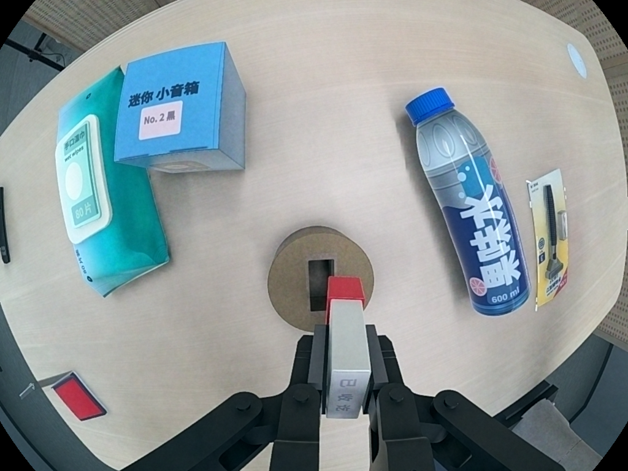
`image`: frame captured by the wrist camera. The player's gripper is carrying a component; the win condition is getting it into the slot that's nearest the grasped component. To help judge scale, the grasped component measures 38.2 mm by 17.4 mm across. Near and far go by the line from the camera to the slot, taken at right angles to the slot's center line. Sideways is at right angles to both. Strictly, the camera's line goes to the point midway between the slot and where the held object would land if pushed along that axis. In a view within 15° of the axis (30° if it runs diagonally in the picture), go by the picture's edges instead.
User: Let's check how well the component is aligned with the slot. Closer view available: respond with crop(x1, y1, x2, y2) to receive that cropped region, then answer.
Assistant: crop(230, 240, 460, 470)
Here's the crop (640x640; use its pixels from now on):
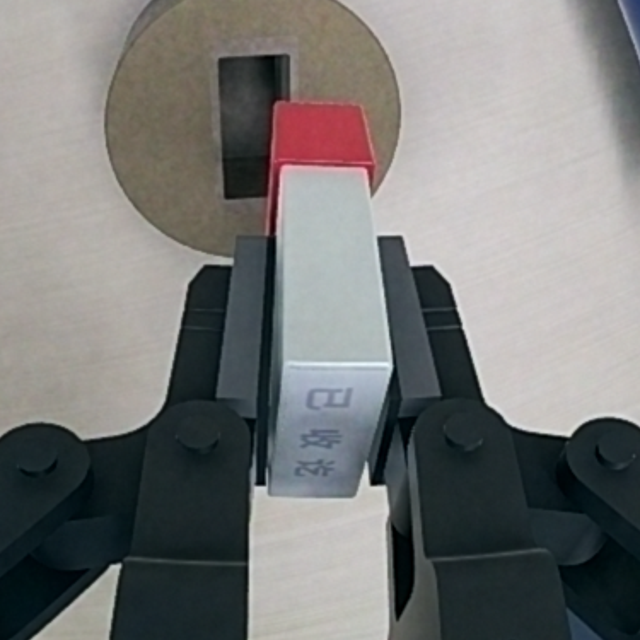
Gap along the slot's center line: 35.5 mm
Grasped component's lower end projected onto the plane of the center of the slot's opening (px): (286, 127)

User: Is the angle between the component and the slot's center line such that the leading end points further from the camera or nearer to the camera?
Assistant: Nearer

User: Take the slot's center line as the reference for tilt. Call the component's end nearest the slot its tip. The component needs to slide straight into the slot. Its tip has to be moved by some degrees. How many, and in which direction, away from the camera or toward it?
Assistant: 6 degrees, away from the camera.
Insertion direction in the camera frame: [-0.08, -0.14, 0.99]

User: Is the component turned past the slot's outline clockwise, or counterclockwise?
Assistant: clockwise

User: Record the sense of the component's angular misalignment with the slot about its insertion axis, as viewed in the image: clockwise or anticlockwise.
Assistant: clockwise
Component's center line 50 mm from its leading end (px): (321, 363)
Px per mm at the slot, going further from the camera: 3.7

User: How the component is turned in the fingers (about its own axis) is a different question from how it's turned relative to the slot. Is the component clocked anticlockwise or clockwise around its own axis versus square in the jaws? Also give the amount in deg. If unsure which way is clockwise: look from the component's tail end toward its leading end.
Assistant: Clockwise, 2 degrees
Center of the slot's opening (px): (256, 129)

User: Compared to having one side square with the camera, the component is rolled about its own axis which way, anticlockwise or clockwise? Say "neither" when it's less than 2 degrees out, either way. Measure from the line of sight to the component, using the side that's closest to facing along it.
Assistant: Clockwise
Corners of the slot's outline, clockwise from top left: (217, 57), (289, 53), (292, 195), (223, 200)
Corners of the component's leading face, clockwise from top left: (274, 100), (363, 104), (343, 255), (264, 252)

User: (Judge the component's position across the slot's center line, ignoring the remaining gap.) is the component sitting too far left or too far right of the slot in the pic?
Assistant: too far right

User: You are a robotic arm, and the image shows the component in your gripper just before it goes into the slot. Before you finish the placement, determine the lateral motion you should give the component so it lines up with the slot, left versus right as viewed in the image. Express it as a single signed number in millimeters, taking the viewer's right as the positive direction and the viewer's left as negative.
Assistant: -7.4 mm
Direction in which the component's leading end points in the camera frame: [0.06, -0.30, 0.95]

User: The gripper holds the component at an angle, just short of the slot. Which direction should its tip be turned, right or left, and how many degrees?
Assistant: Left, 11 degrees

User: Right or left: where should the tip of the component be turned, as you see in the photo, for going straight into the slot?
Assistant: left
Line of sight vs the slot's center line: 21 degrees
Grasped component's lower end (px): (311, 183)
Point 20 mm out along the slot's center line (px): (265, 158)
